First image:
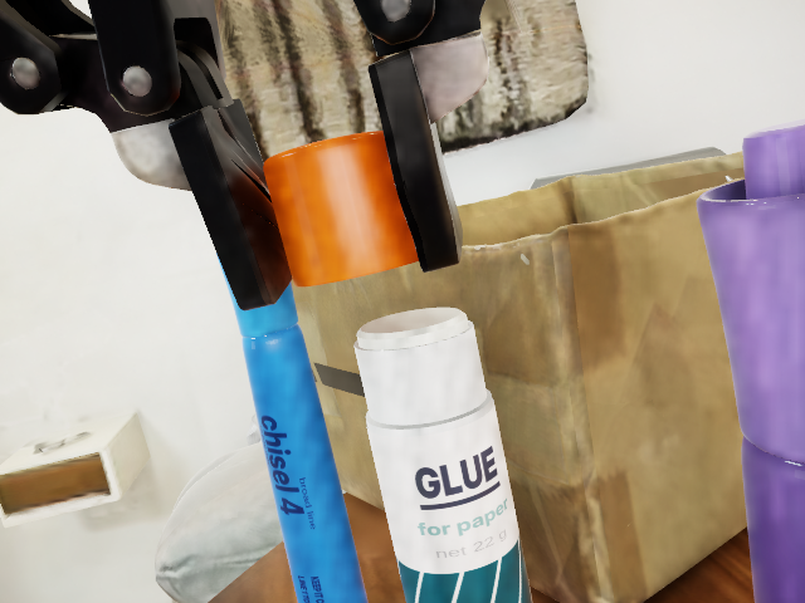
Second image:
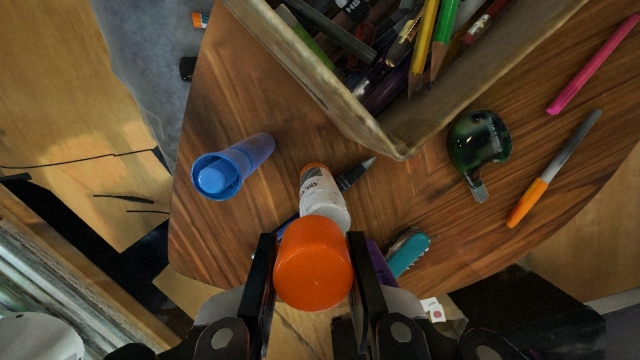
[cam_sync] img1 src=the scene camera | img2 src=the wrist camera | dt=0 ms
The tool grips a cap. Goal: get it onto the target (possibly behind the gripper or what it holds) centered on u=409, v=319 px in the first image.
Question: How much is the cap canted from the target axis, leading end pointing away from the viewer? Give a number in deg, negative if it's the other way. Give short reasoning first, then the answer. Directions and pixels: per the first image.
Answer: If it were straight, the cap would be seen about 84° from end-on
It's seen about 86° from end-on
Its rear end leans 86 - 84 = 2° away from the viewer, so its leading end points toward the viewer
Final answer: -2
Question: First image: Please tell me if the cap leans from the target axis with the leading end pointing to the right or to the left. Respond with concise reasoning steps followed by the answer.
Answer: Leading end at (362, 270)
20 mm back along its center line: (338, 172)
If it were straight, that would be at (341, 171)
The difference has a component of 2.7 px to the left
At about 5.11 px/mm, that's 2.7 / 5.11 = 0.5 mm
Its rear end leans asin(0.5 / 20) = 1° that way, so its leading end points to the right
Final answer: Right
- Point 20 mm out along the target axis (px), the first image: (390, 222)
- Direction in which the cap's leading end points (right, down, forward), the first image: [0.22, 0.97, 0.13]
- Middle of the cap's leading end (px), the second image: (313, 243)
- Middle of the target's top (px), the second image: (326, 226)
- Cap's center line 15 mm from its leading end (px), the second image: (314, 263)
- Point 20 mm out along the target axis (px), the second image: (332, 248)
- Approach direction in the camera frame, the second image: [-0.09, -0.26, 0.96]
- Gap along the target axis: 11.7 mm
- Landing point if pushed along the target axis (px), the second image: (312, 231)
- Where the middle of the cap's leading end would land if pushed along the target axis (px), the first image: (373, 327)
